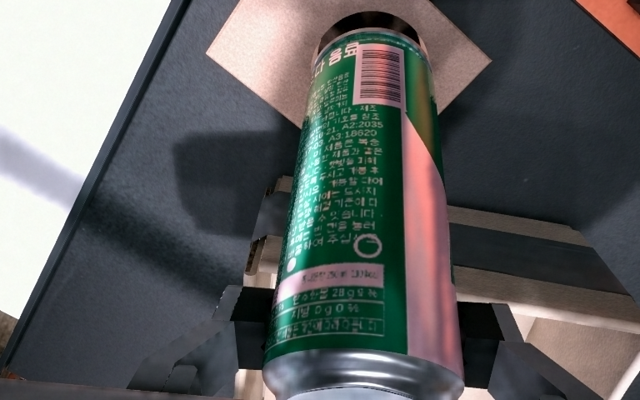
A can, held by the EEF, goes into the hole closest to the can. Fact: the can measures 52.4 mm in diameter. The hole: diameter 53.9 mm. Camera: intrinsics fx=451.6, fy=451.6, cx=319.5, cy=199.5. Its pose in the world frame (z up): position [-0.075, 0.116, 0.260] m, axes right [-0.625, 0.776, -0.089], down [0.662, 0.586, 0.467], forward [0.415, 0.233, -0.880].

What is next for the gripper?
Tilt the can's back end 24.0° up in the image, pivoting on its leading end. Shift the can 1 mm left. Then slide it straight in.

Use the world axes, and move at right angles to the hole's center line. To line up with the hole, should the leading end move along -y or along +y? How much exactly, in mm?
1 mm -y

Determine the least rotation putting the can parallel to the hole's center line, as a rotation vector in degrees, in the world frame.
[15, -19, 0]

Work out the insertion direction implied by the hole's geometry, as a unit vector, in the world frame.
[0.00, 0.00, -1.00]

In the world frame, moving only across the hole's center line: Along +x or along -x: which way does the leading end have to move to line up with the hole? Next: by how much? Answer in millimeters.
0 mm

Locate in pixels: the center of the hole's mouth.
(369, 74)

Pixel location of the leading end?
(371, 81)

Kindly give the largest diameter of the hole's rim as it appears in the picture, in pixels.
122

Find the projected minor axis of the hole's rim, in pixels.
117

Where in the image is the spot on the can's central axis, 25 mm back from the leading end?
(369, 120)

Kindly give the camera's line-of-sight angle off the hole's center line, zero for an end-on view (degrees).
12.4

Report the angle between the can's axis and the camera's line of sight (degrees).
37.2

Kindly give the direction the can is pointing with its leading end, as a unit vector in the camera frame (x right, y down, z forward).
[0.09, -0.79, 0.61]

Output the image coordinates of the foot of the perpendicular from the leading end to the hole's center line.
(369, 80)

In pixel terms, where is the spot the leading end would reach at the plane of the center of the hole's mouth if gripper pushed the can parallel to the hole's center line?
(370, 75)
